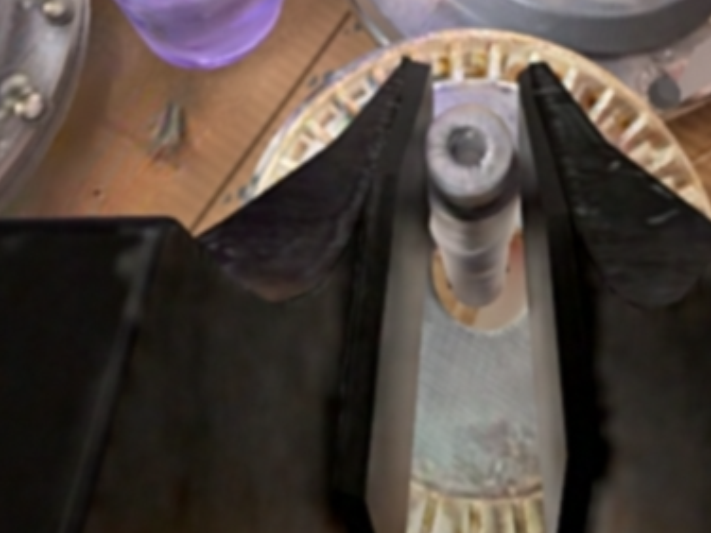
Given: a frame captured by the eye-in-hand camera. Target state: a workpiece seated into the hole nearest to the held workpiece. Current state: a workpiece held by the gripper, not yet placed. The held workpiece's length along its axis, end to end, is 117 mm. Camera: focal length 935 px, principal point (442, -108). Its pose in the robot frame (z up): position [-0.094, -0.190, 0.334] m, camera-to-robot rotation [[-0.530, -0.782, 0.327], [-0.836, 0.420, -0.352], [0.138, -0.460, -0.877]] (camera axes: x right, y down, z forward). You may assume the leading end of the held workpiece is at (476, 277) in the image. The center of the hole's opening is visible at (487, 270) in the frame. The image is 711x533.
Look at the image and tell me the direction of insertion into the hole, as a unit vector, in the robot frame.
[0.00, 0.00, -1.00]
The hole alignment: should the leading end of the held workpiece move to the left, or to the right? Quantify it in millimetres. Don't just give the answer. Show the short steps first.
Leading end at (476, 277), hole at (487, 270)
Gap along the axis ≈ 4.2 mm
Pushed straight in, it lands at (473, 278)
Its miss has a component of 13.9 px to the left
Scale that way ≈ 3.96 px/mm
Offset = 13.9 / 3.96 = 3.5 mm
So: Right, 3.5 mm
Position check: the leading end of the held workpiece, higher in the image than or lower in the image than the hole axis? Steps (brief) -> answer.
Leading end at (476, 277), hole at (487, 270)
Gap along the axis ≈ 4.2 mm
Pushed straight in, it lands at (473, 278)
Its miss has a component of 8.2 px toward the bottom of the picture
Scale that way ≈ 4.32 px/mm
Offset = 8.2 / 4.32 = 1.9 mm
So: Lower
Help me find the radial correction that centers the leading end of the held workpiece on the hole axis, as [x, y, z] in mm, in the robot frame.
[-0.3, -4.0, 0.0]
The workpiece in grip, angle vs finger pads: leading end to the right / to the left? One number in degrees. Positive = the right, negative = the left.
1
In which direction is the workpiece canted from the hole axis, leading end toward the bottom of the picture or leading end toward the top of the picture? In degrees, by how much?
Down, 3 deg
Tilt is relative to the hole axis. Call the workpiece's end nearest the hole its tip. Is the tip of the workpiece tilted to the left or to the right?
The tip is tilted to the right.
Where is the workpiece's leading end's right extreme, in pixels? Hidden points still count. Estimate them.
(505, 276)
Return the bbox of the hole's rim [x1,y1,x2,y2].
[432, 213, 541, 331]
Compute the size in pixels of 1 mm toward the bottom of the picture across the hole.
4.3
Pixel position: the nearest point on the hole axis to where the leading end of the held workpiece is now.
(490, 268)
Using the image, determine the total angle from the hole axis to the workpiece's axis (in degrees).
11 deg
